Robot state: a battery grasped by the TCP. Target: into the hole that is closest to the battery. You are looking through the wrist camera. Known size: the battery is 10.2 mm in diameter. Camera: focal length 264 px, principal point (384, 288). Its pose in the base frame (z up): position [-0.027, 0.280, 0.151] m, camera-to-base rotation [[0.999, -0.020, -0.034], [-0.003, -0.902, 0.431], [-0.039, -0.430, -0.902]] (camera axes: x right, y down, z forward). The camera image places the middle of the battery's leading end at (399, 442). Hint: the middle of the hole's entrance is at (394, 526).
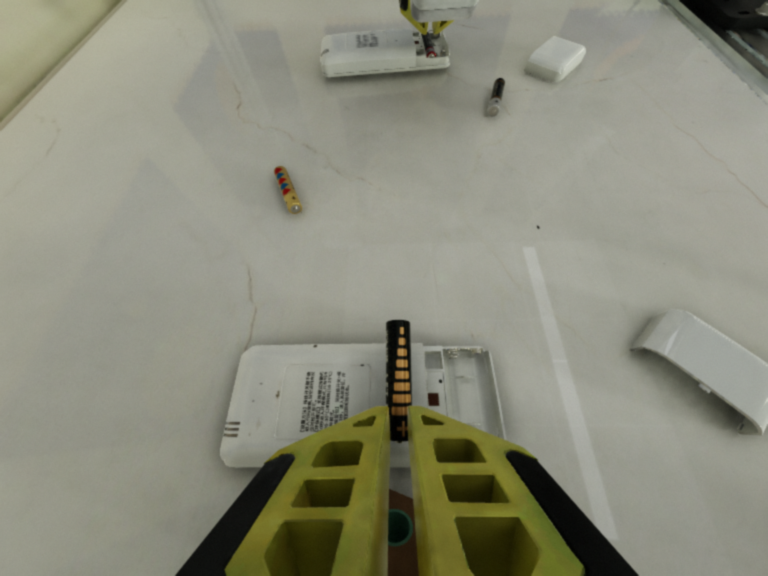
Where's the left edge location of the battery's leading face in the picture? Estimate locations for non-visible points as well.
(385, 441)

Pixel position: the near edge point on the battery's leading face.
(399, 445)

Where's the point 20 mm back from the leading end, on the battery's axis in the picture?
(398, 384)

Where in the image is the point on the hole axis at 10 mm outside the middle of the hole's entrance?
(393, 501)

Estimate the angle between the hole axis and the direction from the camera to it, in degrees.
41

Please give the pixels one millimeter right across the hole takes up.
2.8

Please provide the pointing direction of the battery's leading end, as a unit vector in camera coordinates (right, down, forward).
[-0.01, 0.95, -0.31]

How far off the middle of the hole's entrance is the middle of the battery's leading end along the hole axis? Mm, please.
29 mm

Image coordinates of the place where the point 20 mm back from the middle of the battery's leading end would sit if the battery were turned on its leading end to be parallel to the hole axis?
(398, 390)

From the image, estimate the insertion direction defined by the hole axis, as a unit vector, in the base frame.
[0.00, -0.85, -0.53]

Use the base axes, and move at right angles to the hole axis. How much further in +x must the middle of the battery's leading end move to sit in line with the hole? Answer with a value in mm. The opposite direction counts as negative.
-2

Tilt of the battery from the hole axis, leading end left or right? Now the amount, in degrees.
1° left

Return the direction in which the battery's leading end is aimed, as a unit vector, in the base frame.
[-0.01, -0.99, -0.13]

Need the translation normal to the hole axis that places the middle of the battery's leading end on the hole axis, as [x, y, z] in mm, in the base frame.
[-2.4, -2.5, 4.0]

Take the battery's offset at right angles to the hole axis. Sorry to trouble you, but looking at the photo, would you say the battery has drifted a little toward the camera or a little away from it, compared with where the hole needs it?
away

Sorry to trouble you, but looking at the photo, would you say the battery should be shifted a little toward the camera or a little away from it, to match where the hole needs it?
toward

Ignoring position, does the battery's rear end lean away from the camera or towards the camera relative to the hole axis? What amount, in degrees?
24° away

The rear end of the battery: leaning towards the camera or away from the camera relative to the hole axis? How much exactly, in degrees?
24° away
